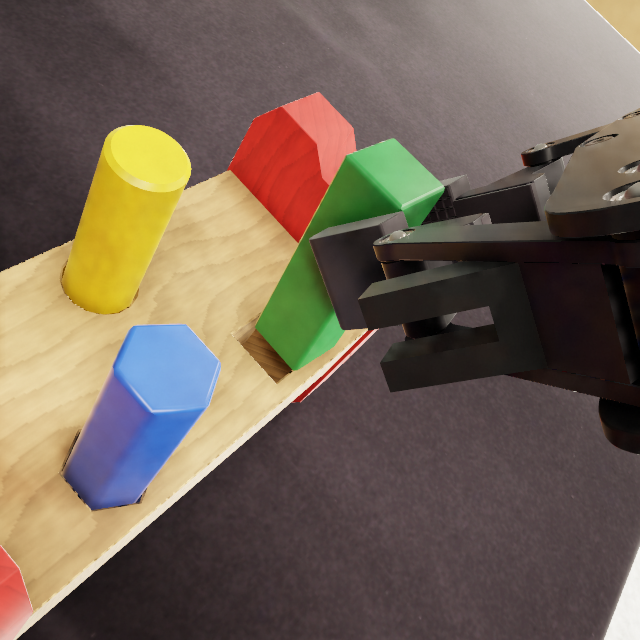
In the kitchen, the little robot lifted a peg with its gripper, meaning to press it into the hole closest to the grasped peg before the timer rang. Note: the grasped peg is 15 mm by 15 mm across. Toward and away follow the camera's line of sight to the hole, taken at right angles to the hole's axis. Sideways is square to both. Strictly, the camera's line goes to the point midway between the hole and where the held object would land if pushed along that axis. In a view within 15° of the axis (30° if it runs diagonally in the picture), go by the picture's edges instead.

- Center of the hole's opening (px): [275, 342]
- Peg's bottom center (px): [293, 337]
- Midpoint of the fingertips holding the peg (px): [369, 257]
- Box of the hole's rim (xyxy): [232, 304, 316, 382]
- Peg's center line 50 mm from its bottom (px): [388, 185]
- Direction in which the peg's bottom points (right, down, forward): [-0.38, 0.58, 0.72]
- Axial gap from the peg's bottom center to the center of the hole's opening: 3.5 mm
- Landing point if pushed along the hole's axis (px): [287, 344]
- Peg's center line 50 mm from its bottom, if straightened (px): [409, 204]
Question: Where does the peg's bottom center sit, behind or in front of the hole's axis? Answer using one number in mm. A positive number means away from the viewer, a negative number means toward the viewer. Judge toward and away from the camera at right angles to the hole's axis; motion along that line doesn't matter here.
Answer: 1.9
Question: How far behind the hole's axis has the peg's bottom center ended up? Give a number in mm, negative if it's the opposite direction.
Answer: 1.9
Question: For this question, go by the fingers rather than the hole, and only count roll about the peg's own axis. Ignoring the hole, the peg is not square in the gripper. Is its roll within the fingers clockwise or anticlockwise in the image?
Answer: Clockwise
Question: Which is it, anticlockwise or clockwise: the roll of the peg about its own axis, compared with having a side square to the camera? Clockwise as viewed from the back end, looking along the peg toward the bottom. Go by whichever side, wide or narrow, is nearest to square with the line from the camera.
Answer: Clockwise
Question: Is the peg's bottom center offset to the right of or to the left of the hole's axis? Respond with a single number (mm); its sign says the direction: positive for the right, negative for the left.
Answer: 2.6
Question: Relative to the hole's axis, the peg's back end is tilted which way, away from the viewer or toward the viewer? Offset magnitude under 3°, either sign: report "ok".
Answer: ok
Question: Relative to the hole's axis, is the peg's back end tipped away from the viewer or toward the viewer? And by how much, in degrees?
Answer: Away, 0.6°
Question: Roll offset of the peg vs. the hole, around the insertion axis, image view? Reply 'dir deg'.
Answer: cw 5.4
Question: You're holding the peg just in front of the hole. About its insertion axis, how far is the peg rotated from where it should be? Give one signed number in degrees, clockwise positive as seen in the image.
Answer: +5.4°
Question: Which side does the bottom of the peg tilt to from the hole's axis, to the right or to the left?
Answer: Right
